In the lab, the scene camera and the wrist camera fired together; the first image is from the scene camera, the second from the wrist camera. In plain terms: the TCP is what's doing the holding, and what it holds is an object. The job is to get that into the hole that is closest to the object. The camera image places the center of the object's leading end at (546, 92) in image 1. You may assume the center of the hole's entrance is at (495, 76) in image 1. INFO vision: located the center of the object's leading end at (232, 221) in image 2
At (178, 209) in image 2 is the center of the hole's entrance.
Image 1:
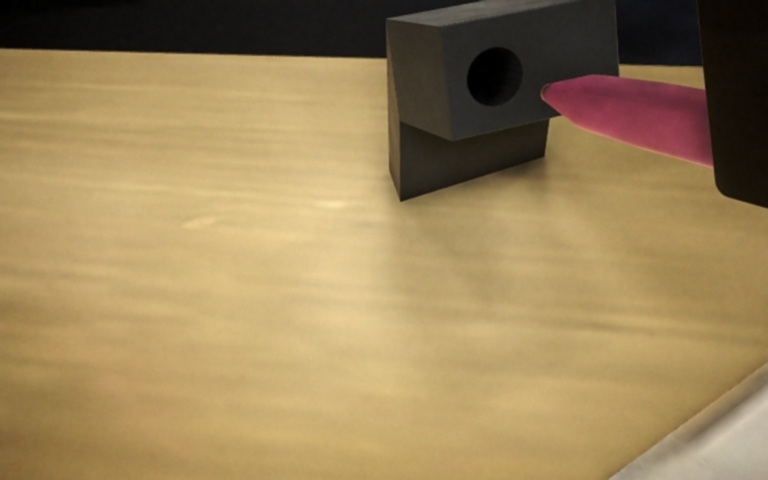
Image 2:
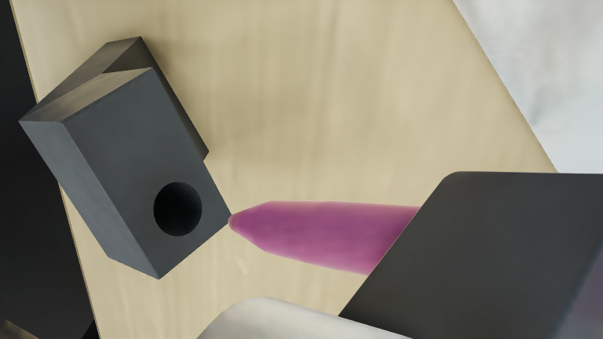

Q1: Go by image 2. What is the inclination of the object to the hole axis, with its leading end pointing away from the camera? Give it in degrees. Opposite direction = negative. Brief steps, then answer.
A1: Leading end at (232, 221)
30 mm back along its center line: (339, 235)
If it were straight, that would be at (341, 248)
The difference has a component of 4.9 px closer to the camera
At about 4.57 px/mm, that's 4.9 / 4.57 = 1.1 mm
Its tail end leans asin(1.1 / 30) = 2° that way, so its leading end points farther from the camera
So: 2

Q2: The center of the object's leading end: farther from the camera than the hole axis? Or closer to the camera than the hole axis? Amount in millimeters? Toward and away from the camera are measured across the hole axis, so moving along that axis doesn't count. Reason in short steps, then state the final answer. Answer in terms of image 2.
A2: Image 2: leading end at (232, 221), hole at (178, 209)
Image 1: leading end at (546, 92), hole at (495, 76)
Let g be the gap along the axis, d the offset away from image 2's camera, and s the offset downward in image 2
s ≈ -0.1 mm
In image 2 it looks 10.6 mm out along the axis: 0.5 g + 0.87 d = 10.6
In image 1 it looks 9.4 mm out along the axis: 0.47 g - 0.38 d - 0.79 s = 9.4
Solving: g = 20.3 mm, d = 0.5 mm
So: farther, 0.5 mm

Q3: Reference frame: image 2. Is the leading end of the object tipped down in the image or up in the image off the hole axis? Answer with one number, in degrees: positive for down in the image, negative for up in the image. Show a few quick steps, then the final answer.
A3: Leading end at (232, 221)
30 mm back along its center line: (339, 235)
If it were straight, that would be at (341, 248)
The difference has a component of 11.4 px up in the image
At about 6.52 px/mm, that's 11.4 / 6.52 = 1.7 mm
Its tail end leans asin(1.7 / 30) = 3° that way, so its leading end points down in the image
So: 3
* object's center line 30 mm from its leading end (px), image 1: (658, 117)
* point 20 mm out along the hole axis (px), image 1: (547, 89)
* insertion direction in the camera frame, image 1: [-0.36, -0.25, 0.90]
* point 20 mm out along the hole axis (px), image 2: (229, 221)
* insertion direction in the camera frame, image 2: [-0.65, -0.07, 0.76]
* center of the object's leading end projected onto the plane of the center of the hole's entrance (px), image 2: (180, 209)
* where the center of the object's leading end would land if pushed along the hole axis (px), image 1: (493, 79)

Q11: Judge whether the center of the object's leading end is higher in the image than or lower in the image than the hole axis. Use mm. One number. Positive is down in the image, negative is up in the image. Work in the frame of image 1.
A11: 0.6

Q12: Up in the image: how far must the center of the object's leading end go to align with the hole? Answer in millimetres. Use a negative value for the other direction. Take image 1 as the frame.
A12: 0.6
